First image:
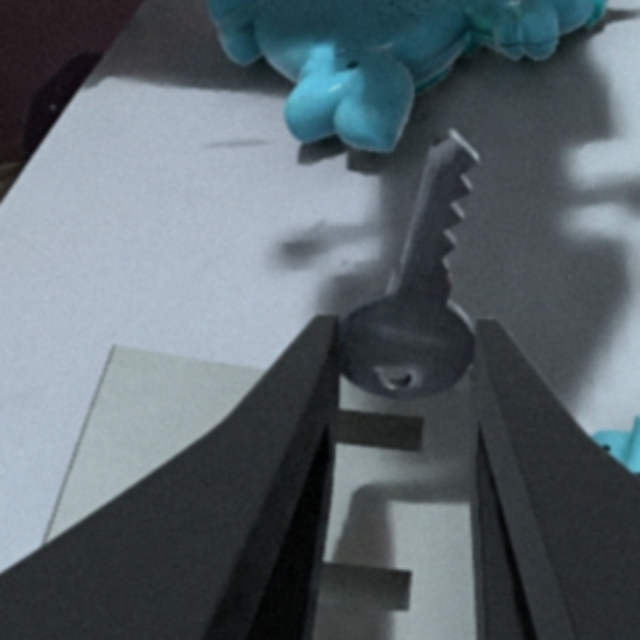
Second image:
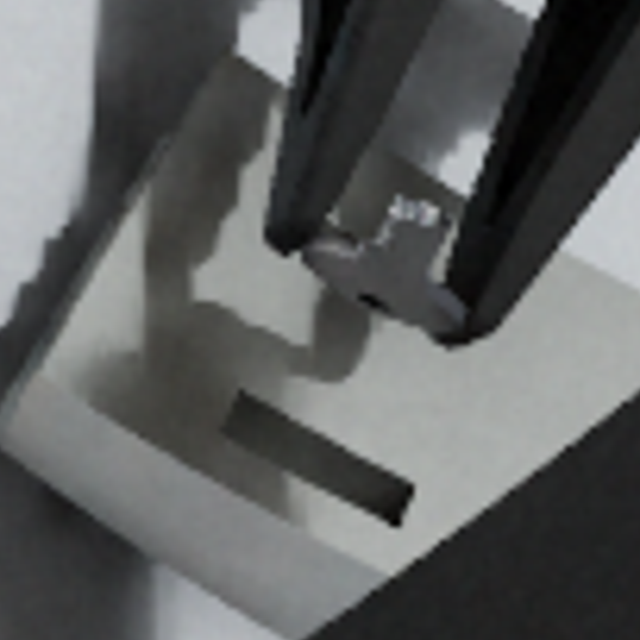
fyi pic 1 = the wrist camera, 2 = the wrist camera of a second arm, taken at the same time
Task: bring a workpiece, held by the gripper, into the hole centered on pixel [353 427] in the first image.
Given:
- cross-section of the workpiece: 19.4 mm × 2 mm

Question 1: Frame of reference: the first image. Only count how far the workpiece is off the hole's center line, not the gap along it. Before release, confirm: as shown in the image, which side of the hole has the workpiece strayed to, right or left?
Right
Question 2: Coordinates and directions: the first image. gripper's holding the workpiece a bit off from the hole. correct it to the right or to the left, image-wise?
to the left
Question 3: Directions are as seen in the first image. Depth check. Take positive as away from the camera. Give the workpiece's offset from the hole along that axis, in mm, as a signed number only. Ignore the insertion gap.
-10.0
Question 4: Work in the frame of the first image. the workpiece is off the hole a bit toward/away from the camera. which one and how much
toward, 10.0 mm
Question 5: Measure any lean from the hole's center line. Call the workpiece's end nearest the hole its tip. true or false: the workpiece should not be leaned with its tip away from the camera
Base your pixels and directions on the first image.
false
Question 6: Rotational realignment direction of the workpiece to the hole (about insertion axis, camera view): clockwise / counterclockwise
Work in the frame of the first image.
clockwise
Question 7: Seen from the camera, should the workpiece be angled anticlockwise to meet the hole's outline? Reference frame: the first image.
No
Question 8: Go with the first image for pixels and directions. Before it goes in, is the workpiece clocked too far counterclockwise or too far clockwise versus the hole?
counterclockwise
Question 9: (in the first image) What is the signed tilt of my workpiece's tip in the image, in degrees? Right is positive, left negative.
-6°
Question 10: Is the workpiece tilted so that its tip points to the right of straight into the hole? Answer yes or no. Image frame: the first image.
no
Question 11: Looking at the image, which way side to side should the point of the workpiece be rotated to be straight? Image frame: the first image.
Right
